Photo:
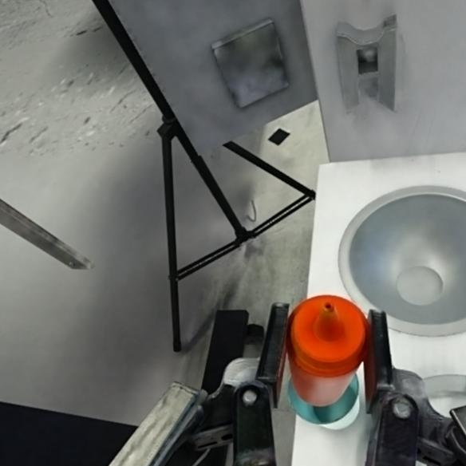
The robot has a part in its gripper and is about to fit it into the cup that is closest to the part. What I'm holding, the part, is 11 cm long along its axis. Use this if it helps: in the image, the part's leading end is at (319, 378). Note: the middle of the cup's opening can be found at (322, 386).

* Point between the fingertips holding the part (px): (327, 318)
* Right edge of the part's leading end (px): (347, 378)
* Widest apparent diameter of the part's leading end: 55 px
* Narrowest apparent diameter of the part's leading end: 54 px
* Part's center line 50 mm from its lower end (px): (323, 356)
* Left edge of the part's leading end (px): (292, 378)
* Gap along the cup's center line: 11.9 mm
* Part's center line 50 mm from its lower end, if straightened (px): (303, 354)
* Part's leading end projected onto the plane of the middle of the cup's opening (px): (322, 382)
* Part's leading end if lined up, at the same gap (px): (319, 382)
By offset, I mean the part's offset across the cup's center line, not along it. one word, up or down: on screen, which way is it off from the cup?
up
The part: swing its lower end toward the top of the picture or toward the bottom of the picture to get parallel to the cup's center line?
Down
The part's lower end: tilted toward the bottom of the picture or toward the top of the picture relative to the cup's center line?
Up
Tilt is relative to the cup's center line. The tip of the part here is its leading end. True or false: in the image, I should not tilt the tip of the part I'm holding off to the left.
True
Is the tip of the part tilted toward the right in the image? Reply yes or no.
no
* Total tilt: 12 degrees
